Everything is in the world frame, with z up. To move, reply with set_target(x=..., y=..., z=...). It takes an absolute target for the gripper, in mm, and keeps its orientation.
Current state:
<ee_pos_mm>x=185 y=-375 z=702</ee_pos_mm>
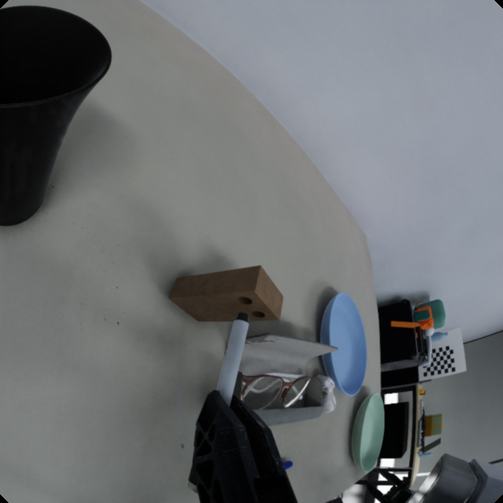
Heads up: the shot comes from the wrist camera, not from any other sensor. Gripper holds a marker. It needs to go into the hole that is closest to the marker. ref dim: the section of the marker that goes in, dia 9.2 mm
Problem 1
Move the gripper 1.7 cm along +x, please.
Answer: set_target(x=202, y=-375, z=702)
